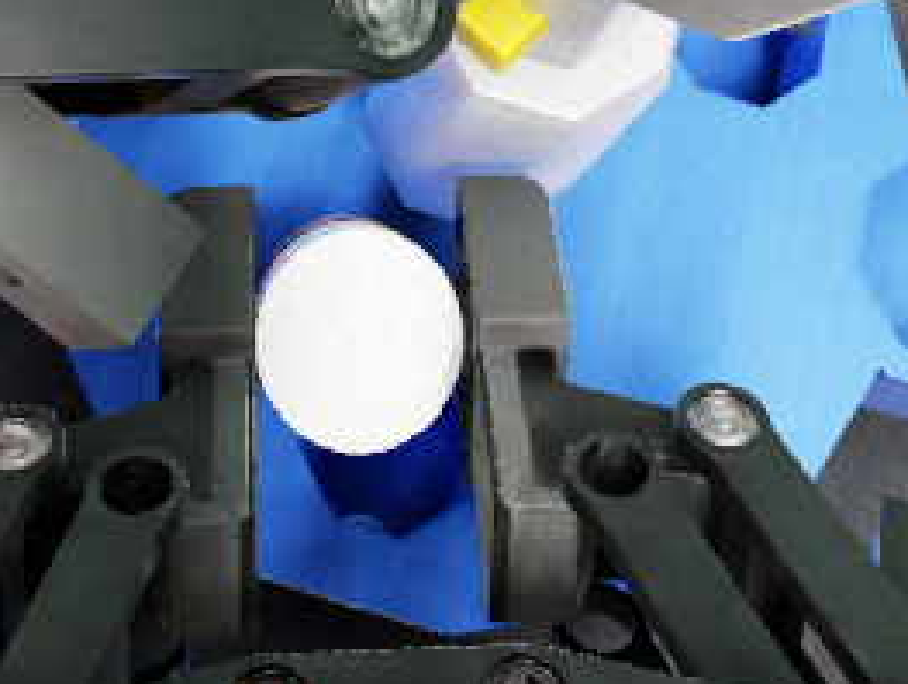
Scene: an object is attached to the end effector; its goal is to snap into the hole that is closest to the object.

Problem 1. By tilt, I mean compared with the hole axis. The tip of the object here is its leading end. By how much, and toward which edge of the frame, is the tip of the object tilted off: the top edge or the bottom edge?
11° toward the top edge

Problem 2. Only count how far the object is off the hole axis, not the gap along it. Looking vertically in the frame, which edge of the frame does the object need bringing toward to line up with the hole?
The bottom edge

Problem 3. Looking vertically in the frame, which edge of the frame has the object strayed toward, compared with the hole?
The top edge

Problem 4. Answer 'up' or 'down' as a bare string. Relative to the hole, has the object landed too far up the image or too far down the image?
up

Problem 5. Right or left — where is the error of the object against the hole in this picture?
Left

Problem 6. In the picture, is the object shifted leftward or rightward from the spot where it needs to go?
It's shifted leftward.

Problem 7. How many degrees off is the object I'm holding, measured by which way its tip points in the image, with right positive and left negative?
2°
